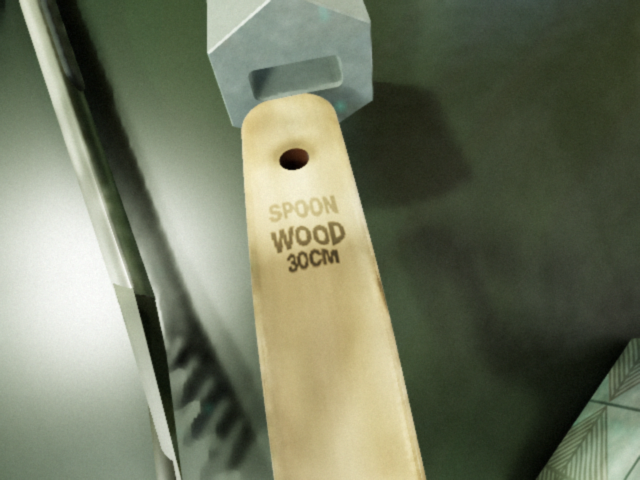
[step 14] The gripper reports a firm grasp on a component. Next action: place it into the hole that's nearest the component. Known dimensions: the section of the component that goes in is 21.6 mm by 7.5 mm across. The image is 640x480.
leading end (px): [286, 106]
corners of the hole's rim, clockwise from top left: [246, 71], [340, 53], [343, 85], [255, 102]
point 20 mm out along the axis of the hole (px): [306, 131]
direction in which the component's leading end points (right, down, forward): [-0.15, -0.79, 0.59]
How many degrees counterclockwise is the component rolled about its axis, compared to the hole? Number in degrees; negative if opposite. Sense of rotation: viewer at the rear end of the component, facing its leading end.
0
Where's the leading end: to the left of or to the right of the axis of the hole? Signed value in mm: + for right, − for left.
-3.6
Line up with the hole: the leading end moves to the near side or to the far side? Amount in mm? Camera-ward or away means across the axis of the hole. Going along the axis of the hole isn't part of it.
2.0 mm to the far side
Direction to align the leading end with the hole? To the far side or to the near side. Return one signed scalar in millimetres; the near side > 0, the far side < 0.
-2.0
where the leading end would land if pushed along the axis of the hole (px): [281, 74]
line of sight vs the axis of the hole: 35°
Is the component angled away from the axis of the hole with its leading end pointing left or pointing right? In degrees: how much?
1° left
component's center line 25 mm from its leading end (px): [299, 183]
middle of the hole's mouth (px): [296, 78]
